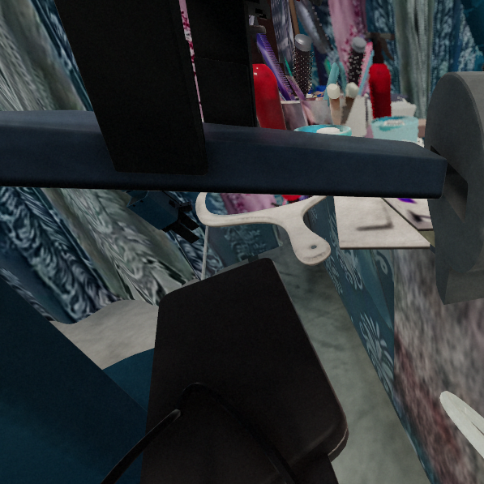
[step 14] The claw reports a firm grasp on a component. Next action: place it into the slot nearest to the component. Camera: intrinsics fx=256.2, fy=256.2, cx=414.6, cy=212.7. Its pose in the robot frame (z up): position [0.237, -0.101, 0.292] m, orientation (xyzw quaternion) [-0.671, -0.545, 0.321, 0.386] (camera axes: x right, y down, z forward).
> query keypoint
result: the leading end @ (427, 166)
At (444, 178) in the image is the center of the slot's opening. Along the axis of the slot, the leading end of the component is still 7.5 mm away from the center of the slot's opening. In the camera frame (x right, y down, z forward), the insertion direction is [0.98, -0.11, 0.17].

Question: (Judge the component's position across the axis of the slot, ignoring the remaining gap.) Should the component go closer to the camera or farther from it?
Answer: Closer
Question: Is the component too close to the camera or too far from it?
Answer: Too far
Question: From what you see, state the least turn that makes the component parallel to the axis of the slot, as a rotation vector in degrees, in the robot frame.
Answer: [9, 0, -3]
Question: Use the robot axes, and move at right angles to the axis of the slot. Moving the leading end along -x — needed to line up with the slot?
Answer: no
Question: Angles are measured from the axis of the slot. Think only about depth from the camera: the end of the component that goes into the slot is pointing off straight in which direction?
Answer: Away from the camera
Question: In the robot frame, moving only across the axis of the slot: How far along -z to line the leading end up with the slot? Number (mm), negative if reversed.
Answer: 4
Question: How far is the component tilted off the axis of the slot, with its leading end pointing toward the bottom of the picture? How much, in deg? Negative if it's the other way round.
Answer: 8
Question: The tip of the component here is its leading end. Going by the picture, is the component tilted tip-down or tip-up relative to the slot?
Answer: tip-down
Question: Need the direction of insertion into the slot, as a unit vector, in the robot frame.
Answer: [0.00, 1.00, 0.00]
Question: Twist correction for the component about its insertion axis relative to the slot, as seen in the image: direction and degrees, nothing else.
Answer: clockwise 7°
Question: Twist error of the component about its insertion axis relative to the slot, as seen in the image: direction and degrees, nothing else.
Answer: counterclockwise 7°
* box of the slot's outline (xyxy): [429, 144, 468, 224]
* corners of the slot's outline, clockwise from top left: (430, 144), (468, 183), (464, 224), (429, 175)
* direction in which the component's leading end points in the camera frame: [0.96, 0.01, 0.29]
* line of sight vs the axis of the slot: 73°
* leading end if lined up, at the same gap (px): (431, 179)
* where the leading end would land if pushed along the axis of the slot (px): (439, 165)
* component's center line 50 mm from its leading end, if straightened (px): (338, 173)
